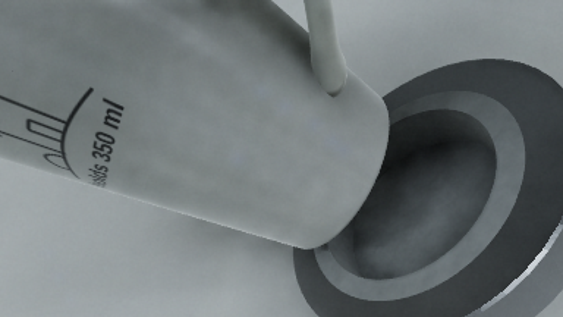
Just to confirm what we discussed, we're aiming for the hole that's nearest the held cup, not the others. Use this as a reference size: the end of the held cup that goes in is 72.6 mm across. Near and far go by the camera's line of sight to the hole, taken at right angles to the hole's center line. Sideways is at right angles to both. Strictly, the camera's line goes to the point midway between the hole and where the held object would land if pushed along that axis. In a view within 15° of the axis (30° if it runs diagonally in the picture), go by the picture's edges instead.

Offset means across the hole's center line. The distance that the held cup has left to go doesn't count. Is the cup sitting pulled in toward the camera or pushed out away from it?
Pushed out away from the camera, 25 mm.
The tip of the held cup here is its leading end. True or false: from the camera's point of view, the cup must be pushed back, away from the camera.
False
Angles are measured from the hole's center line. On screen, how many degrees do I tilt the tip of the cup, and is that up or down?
10°, down
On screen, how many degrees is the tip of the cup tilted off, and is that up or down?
10°, up
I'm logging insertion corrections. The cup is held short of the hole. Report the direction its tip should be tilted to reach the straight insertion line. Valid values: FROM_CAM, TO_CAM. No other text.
FROM_CAM
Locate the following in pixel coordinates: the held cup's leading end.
(330, 173)
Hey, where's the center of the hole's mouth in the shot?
(395, 191)
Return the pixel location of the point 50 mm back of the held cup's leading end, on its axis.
(219, 113)
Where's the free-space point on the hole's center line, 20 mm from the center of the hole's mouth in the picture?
(366, 163)
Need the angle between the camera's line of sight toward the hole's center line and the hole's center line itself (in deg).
46°
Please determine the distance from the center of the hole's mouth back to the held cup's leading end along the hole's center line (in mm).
12 mm
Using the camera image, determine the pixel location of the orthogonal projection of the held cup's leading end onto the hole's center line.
(378, 175)
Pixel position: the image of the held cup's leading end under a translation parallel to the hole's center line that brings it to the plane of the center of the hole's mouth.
(347, 187)
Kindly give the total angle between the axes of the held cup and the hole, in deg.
12°
